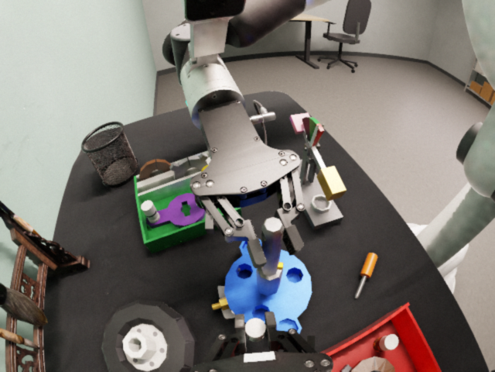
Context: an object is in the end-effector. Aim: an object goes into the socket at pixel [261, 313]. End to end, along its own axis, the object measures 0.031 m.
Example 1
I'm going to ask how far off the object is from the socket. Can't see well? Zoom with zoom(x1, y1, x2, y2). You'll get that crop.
zoom(220, 272, 320, 372)
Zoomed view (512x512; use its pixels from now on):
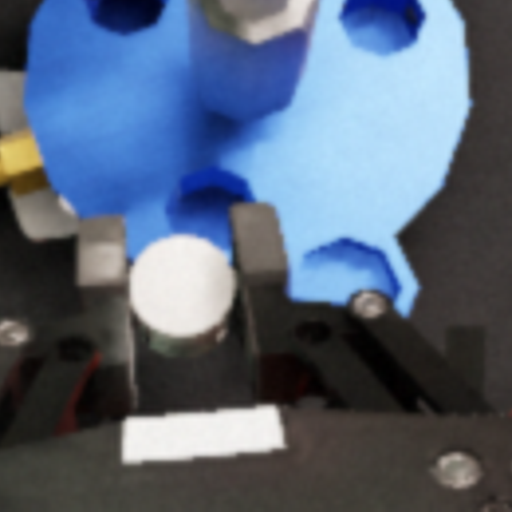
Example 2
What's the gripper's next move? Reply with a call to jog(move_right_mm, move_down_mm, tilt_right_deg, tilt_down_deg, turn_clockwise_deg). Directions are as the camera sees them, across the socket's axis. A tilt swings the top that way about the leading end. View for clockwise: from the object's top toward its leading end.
jog(6.0, -24.5, -1, 3, 0)
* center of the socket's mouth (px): x=212, y=210
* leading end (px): x=183, y=314
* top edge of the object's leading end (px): x=182, y=270
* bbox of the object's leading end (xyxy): [135, 270, 230, 358]
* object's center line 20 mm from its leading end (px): x=182, y=296
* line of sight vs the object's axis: 9.3°
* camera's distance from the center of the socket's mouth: 25.9 cm
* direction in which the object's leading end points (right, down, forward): [0.04, 0.72, 0.70]
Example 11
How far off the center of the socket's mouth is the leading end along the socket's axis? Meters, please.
Can't tell exactly when looking along the axis: probably 0.0120 to 0.0390 m. A side view would help.
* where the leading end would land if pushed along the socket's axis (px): x=184, y=322
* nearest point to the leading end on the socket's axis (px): x=212, y=194
